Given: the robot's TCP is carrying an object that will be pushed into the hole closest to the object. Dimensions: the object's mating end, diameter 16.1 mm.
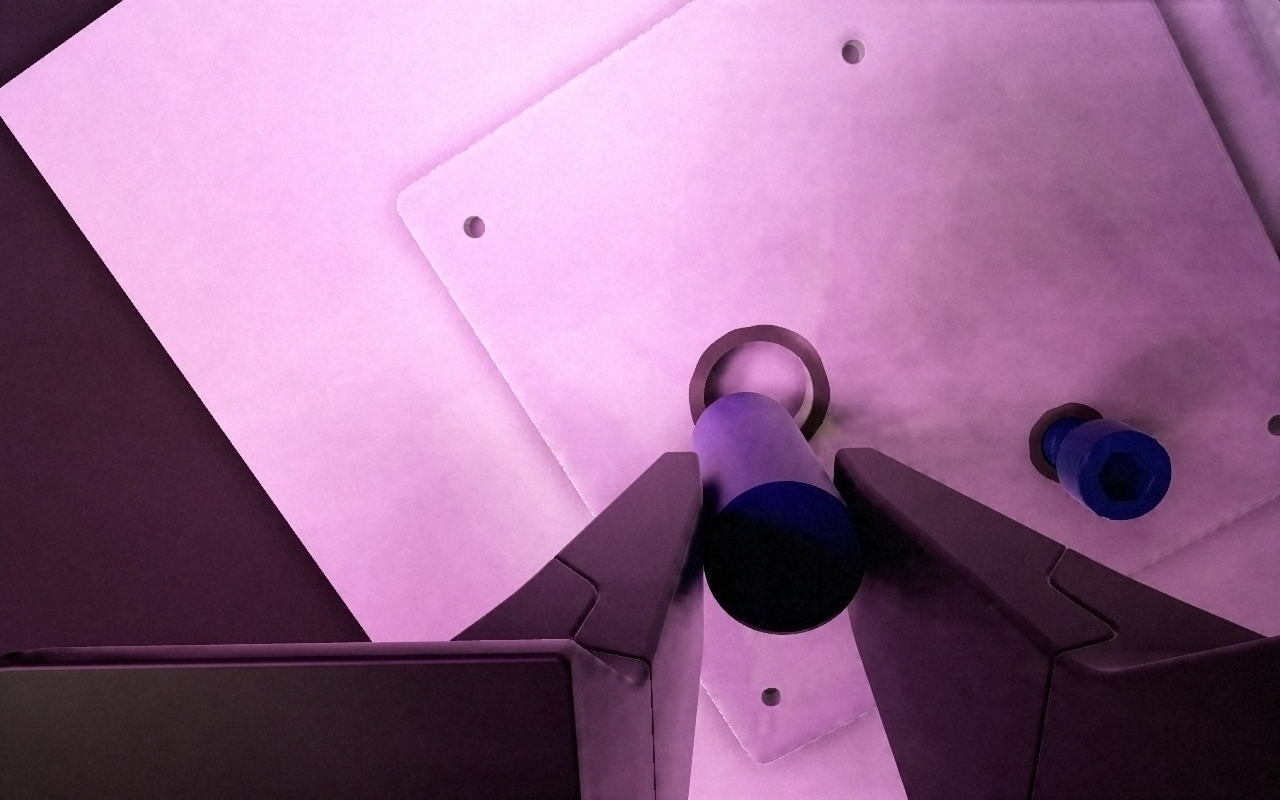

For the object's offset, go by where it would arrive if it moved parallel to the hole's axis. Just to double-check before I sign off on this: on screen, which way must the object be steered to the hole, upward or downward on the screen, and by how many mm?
Upward, 6.0 mm

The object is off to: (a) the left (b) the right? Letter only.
a

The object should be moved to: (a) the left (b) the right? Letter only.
b
